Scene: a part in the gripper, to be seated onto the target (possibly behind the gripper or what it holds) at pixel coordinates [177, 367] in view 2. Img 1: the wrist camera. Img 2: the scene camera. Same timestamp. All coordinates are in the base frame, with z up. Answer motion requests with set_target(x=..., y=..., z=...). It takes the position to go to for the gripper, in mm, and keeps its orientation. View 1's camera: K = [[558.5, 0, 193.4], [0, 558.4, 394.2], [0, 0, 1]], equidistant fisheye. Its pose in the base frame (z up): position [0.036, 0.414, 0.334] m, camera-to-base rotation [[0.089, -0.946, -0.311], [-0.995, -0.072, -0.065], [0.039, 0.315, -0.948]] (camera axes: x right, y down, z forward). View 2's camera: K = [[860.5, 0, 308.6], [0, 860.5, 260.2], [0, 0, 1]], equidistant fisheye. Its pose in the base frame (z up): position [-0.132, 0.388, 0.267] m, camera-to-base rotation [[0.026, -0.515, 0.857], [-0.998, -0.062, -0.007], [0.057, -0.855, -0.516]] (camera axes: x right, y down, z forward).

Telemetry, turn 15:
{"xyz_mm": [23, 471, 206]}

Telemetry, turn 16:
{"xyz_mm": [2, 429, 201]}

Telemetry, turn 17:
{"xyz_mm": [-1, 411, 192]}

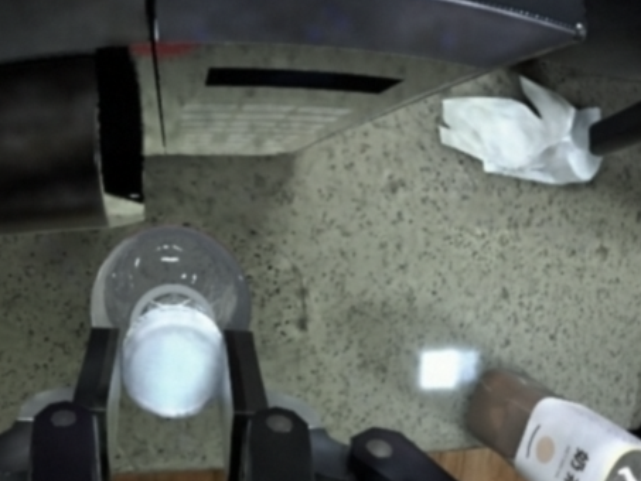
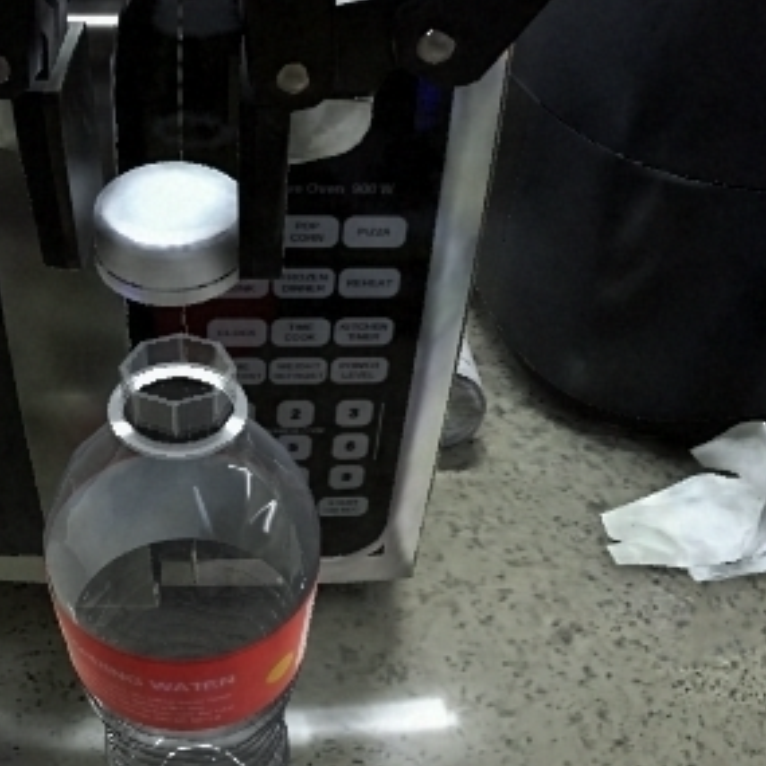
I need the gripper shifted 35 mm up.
set_target(x=-1, y=411, z=227)

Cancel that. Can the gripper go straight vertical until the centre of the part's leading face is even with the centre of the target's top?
set_target(x=-1, y=411, z=166)

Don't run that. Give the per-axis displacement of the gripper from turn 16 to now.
[-3, -18, -9]
